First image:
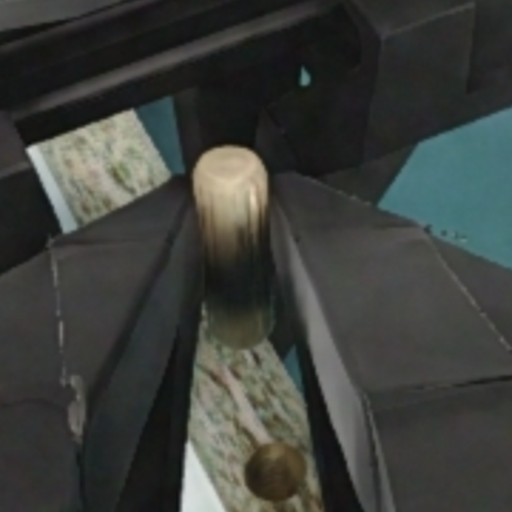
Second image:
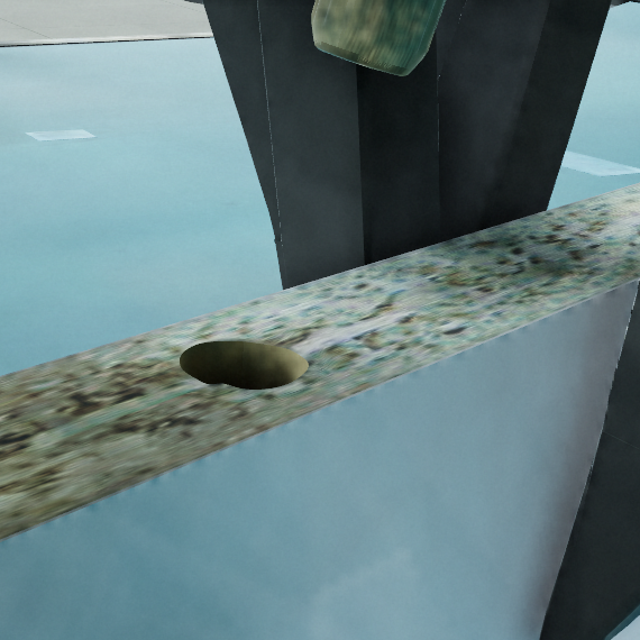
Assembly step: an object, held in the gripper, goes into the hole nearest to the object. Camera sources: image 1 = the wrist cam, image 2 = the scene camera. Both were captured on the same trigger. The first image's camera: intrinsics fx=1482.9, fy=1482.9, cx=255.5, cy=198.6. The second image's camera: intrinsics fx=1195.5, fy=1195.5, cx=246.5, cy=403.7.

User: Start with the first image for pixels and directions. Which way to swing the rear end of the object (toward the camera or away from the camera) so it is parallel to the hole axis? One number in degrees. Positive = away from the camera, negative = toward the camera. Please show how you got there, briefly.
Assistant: If it were straight, the object would be seen about 35° from end-on
It's seen about 49° from end-on
Its rear end leans 49 - 35 = 14° away from the camera, so its leading end points toward the camera
=> -14

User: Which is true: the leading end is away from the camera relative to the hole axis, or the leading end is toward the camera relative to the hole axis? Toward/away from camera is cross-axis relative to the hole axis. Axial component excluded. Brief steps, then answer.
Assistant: The first image: leading end at (241, 334), hole at (275, 471)
The second image: leading end at (360, 64), hole at (244, 363)
Let g be the gap along the axis, d the offset away from the first image's camera, and s the offset to the right in the first image
s ≈ -3.2 mm
In the first image it looks 15.8 mm out along the axis: 0.49 g + 0.87 d + 0.02 s = 15.8
In the second image it looks 19.3 mm out along the axis: 0.91 g + 0.16 d - 0.37 s = 19.3
Solving: g = 18.5 mm, d = 7.8 mm
=> away

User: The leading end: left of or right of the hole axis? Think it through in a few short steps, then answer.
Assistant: Leading end at (241, 334), hole at (275, 471)
Gap along the axis ≈ 18.4 mm
Pushed straight in, it lands at (246, 417)
Its miss has a component of 25.4 px left
Scale that way ≈ 8.02 px/mm
Offset = 25.4 / 8.02 = 3.2 mm
=> left
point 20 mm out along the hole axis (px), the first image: (271, 382)
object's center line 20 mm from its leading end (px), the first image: (231, 195)
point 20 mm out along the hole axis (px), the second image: (266, 47)
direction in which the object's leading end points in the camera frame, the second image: [-0.29, 0.90, 0.33]
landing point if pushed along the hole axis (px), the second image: (332, 334)
